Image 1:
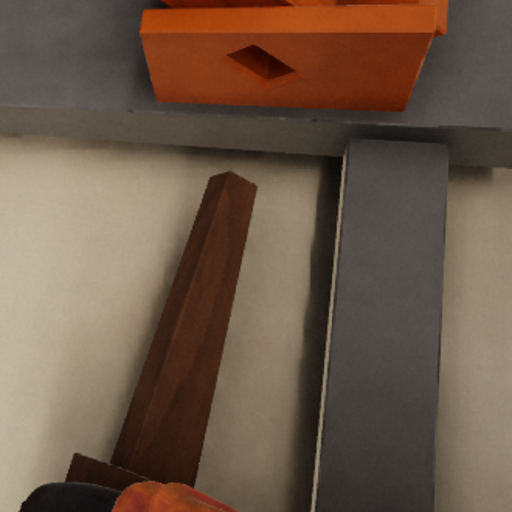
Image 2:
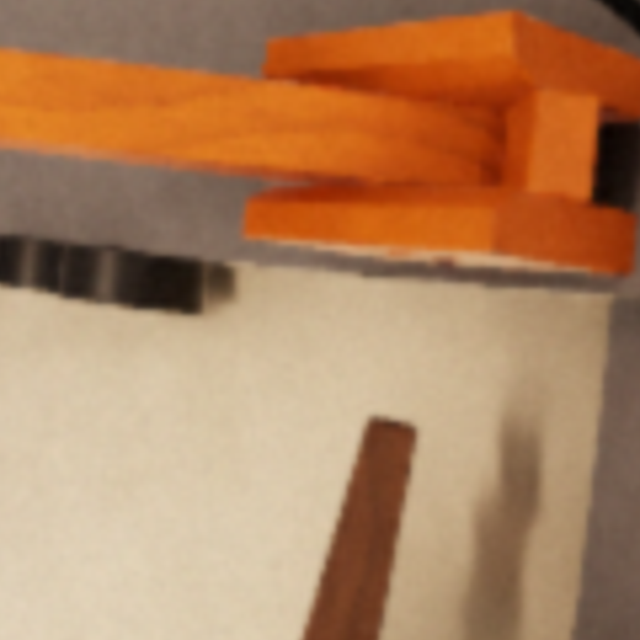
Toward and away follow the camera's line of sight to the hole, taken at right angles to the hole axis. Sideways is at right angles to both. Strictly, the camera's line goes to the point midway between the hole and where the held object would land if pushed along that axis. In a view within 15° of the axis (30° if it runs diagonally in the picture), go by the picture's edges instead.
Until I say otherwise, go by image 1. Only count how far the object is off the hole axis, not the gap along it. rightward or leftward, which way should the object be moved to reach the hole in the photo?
rightward
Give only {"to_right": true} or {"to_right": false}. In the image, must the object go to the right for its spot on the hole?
{"to_right": true}
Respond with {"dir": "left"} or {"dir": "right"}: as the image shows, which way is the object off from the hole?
{"dir": "left"}
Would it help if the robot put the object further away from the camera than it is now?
No
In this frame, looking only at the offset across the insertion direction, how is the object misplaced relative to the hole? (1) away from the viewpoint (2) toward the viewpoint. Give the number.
1
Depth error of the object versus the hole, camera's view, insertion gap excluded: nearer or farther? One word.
farther
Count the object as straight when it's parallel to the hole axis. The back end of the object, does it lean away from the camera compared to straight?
No
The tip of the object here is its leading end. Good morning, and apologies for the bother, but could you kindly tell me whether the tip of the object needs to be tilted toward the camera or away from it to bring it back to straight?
Toward
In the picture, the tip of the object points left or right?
right
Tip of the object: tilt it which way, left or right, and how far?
6.9° to the left
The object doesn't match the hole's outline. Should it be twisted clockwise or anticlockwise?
clockwise
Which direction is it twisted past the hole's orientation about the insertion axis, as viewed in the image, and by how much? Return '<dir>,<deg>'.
counterclockwise,8.9
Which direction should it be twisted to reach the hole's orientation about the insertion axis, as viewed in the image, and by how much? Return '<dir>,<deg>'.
clockwise,8.9
